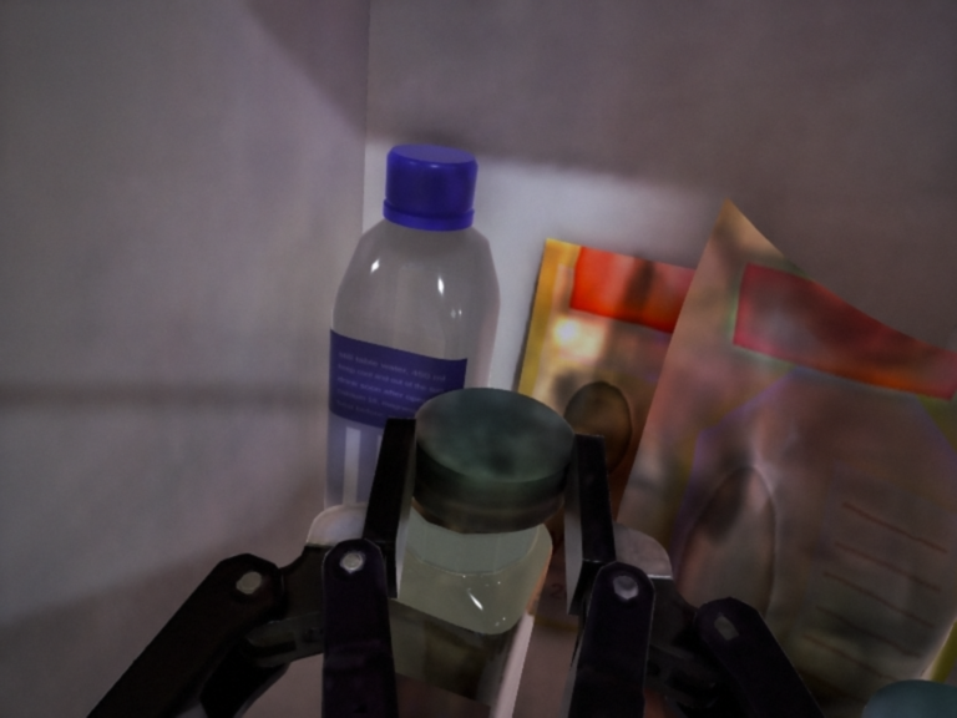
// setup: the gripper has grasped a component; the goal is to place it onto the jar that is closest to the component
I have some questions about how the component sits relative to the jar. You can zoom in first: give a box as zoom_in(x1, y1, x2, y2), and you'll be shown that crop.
zoom_in(310, 250, 600, 540)
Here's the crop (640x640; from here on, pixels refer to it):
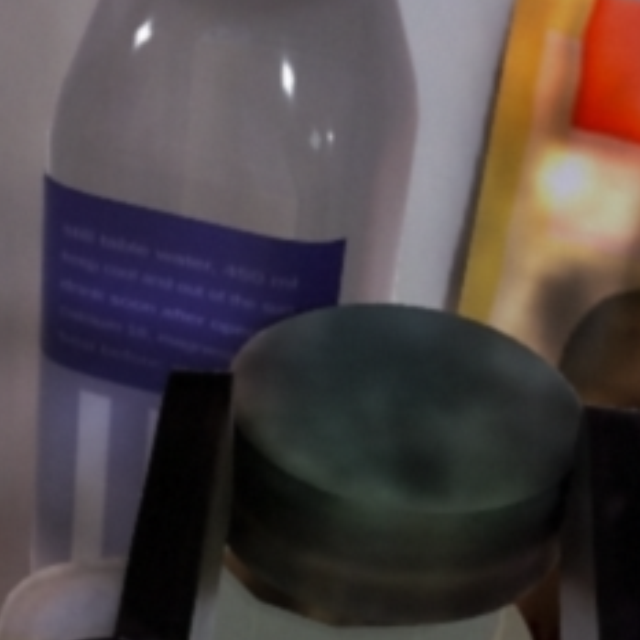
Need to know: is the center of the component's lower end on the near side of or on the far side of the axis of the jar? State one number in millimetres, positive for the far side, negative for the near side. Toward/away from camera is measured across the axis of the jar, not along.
3.3
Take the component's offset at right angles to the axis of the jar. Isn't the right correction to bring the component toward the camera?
Yes
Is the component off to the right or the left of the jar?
It's off to the right.
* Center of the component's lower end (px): [387, 501]
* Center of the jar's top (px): [353, 526]
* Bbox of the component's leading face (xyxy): [209, 399, 564, 625]
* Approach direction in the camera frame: [-0.11, 0.88, 0.46]
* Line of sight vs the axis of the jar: 52.1°
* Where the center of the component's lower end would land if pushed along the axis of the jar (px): [385, 514]
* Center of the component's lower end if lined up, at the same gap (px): [354, 513]
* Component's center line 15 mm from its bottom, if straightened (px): [402, 399]
